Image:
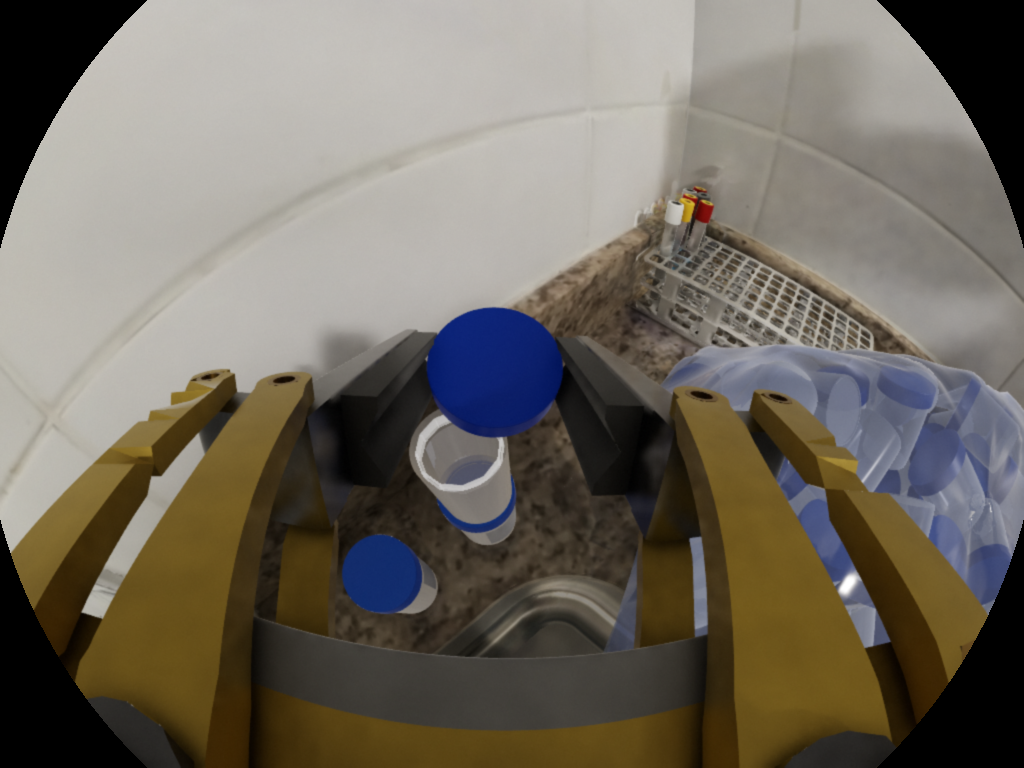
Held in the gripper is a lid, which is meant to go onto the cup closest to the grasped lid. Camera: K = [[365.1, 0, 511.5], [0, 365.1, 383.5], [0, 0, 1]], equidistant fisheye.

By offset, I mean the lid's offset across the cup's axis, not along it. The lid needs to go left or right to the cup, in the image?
Left
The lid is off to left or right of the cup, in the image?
Right
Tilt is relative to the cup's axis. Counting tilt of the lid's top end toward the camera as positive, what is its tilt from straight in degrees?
15°
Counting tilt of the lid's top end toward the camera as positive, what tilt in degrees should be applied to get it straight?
-15°
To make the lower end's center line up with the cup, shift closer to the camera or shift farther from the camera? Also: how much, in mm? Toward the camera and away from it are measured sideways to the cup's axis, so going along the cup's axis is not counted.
0.3 mm closer
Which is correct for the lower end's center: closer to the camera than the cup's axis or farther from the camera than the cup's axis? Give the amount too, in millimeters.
0.3 mm farther
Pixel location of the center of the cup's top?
[458, 446]
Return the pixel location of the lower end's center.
[494, 375]
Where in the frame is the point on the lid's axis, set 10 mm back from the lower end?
[495, 361]
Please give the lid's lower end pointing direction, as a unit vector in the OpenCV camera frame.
[-0.07, 0.43, 0.90]
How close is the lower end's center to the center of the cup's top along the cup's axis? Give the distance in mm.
39.5 mm
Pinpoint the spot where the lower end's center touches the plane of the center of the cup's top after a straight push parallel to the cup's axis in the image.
[504, 432]
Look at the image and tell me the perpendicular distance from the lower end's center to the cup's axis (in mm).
21.3
